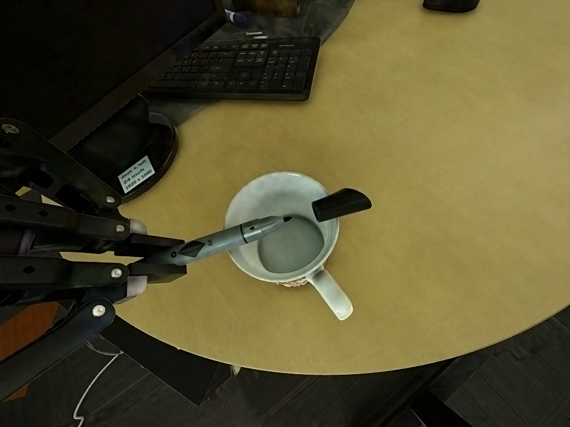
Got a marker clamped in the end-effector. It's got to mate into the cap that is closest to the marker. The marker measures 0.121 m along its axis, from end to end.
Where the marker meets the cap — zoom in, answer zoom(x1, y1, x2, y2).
zoom(240, 150, 340, 250)
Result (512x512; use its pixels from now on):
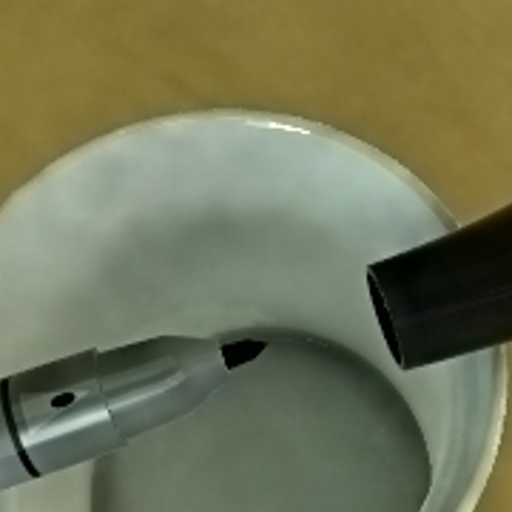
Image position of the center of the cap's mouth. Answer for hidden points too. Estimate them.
(384, 318)
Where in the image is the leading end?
(270, 342)
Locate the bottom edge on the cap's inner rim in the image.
(400, 365)
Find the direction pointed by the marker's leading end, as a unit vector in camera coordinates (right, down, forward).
[0.95, -0.32, 0.00]
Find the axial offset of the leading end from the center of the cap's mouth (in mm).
16.6
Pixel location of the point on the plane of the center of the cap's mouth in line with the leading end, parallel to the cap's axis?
(380, 306)
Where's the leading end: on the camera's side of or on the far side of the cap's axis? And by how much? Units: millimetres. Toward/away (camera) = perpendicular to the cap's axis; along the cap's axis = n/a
Unclear from this view: somewhere between 10.0 mm to the camera's side and 4.0 mm to the far side. I'd look again from closer, or from another side.
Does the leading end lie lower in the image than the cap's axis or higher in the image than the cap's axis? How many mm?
1.8 mm higher
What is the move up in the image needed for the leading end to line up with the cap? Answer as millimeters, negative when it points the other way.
-1.8
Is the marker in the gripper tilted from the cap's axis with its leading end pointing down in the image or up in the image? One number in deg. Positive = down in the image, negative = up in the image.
-1
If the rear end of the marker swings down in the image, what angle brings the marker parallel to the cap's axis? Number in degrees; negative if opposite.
-1
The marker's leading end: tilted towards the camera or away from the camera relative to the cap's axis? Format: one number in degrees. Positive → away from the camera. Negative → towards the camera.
+1
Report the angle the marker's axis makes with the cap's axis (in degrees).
2
